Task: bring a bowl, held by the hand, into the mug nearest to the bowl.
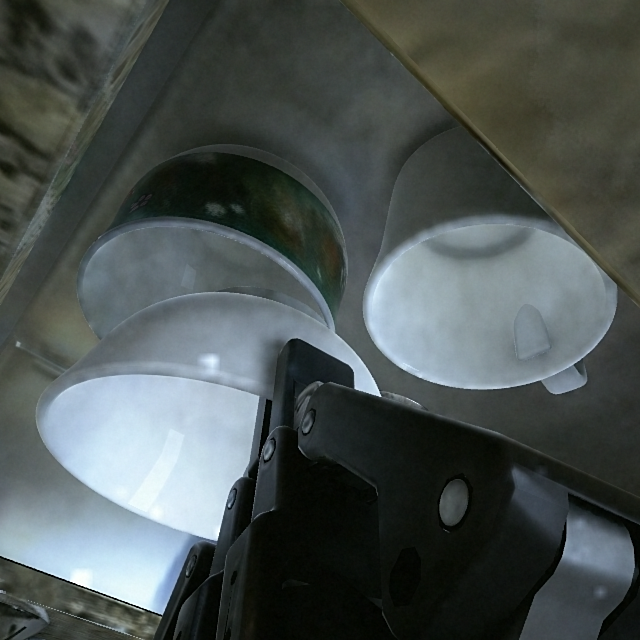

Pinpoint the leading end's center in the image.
[263, 338]
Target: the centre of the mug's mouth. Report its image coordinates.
[205, 329]
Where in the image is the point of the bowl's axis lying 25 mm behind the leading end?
[248, 386]
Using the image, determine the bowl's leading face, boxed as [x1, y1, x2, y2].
[191, 284, 336, 382]
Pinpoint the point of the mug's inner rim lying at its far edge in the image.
[186, 394]
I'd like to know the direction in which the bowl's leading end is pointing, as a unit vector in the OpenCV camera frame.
[0.17, -0.73, 0.66]
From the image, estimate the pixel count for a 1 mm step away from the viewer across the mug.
1.4
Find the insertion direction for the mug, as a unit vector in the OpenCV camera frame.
[0.15, -0.71, 0.68]
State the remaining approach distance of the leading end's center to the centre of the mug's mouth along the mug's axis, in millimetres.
9.2 mm
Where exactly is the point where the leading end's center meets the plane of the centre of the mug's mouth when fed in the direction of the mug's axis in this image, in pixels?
[268, 323]
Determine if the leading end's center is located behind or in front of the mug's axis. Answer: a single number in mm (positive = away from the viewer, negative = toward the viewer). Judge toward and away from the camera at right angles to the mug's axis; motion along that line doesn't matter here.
-18.9
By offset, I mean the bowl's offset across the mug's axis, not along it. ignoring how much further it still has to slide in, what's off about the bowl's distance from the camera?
it's too close
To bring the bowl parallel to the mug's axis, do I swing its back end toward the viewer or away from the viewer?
toward
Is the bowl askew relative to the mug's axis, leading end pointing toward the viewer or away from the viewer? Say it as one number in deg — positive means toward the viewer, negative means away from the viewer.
1.9
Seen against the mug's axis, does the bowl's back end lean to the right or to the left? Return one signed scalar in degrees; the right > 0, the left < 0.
-0.4
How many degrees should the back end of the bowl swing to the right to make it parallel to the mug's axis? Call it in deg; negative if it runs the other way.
0.4
